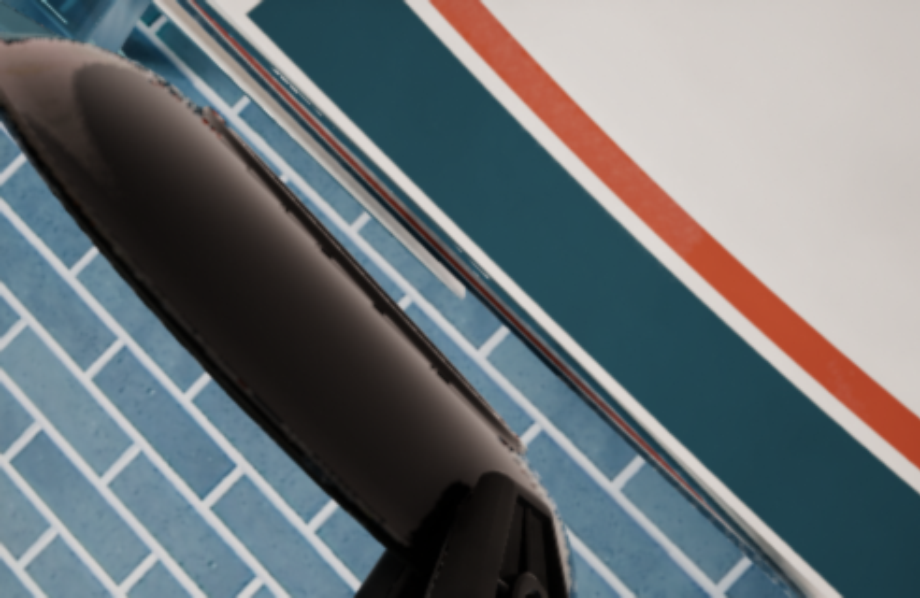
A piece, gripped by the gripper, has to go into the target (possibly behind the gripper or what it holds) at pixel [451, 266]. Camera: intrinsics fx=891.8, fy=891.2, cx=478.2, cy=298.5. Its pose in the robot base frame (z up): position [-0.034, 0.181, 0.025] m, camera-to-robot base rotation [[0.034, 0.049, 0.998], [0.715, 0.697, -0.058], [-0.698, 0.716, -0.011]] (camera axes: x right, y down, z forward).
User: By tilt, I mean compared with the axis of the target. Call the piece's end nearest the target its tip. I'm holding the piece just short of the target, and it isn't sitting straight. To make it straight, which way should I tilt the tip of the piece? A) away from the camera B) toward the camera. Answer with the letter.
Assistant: B

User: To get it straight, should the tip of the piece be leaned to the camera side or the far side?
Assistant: Lean it 3° to the camera side.

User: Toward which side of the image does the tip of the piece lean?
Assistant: Right

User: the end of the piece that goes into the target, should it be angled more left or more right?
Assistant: left

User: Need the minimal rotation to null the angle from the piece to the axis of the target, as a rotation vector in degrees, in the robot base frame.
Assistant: [-3, 3, 0]

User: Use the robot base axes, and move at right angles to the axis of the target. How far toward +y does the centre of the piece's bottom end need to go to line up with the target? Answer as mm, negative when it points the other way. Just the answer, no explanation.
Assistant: 8.8

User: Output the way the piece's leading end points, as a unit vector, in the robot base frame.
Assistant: [0.05, 0.05, -1.00]

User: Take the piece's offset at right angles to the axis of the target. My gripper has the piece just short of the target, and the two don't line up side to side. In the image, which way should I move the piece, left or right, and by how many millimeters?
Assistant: Right, 9.1 mm

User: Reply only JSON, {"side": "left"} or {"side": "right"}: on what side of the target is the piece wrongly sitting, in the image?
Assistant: {"side": "left"}
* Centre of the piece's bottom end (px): (373, 280)
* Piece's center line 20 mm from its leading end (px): (298, 349)
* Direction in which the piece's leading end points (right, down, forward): [0.73, -0.68, 0.06]
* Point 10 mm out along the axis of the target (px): (416, 302)
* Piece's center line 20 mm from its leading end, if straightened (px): (302, 353)
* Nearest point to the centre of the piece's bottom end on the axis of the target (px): (406, 312)
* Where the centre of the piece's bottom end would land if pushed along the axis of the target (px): (418, 234)
